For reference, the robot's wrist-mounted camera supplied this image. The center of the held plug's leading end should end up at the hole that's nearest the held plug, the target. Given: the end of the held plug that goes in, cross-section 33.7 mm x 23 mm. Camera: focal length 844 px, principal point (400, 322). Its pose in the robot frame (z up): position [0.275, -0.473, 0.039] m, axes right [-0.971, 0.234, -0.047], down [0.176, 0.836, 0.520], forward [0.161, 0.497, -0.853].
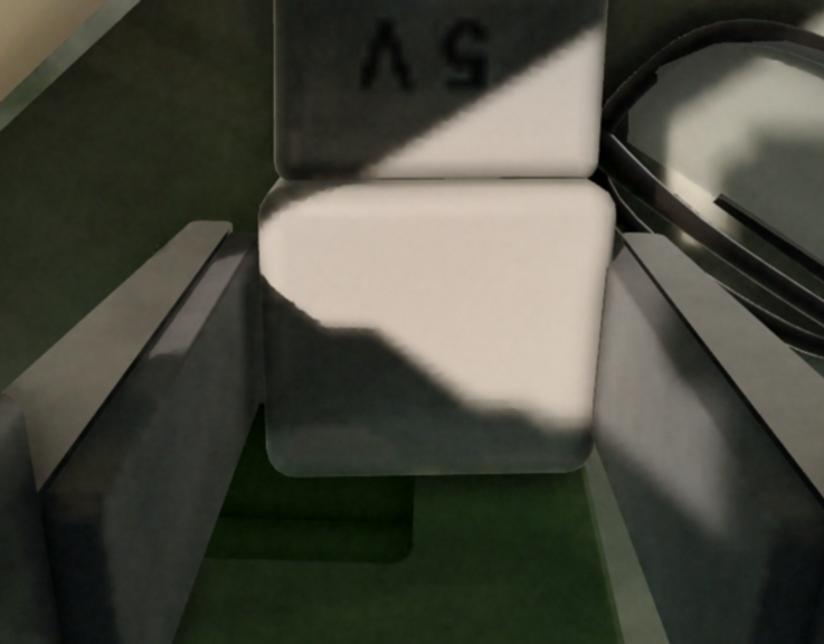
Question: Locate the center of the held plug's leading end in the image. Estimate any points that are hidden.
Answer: (425, 432)
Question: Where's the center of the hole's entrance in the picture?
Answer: (254, 472)
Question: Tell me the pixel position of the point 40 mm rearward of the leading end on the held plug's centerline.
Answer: (428, 63)
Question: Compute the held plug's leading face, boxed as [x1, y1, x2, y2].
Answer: [270, 392, 592, 484]
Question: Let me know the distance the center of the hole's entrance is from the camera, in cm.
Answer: 9.9 cm
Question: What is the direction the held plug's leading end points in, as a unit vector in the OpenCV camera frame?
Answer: [0.00, 0.95, 0.31]
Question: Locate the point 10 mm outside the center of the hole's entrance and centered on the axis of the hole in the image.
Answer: (246, 401)
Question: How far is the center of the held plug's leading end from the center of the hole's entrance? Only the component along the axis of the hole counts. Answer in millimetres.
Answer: 3.9 mm
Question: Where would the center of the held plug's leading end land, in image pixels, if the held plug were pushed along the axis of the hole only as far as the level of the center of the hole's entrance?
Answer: (424, 459)
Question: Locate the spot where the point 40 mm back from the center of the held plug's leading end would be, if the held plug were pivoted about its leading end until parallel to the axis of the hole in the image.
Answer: (432, 78)
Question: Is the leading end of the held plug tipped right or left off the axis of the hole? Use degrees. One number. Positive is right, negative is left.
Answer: -1
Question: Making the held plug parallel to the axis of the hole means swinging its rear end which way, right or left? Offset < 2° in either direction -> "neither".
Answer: neither
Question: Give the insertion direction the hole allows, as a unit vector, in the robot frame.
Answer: [0.23, 0.97, 0.00]
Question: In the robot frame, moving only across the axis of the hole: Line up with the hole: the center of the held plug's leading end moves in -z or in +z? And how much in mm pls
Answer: +z, 3.1 mm
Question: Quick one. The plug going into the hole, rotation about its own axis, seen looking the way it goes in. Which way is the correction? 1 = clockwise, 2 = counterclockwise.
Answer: 1
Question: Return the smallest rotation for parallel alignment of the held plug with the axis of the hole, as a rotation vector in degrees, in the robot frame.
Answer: [-13, 3, -1]
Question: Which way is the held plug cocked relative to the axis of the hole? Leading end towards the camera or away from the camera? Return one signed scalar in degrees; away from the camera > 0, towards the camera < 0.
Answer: -14
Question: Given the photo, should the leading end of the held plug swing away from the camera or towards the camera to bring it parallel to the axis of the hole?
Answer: away
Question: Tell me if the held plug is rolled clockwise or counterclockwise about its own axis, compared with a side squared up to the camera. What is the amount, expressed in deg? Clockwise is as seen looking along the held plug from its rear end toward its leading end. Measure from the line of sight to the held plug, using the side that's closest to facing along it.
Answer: counterclockwise, 4°
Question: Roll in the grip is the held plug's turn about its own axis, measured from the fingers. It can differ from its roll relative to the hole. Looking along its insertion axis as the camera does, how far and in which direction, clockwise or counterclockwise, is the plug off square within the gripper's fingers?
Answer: It's 3° counterclockwise off square in the fingers.
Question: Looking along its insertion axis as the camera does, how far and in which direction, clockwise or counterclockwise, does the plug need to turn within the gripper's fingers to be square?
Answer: It needs to turn 3° clockwise in the fingers.
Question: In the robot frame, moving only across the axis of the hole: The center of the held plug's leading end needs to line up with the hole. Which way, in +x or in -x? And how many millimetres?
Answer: +x, 18.7 mm
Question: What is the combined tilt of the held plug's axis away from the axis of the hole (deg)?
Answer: 14°
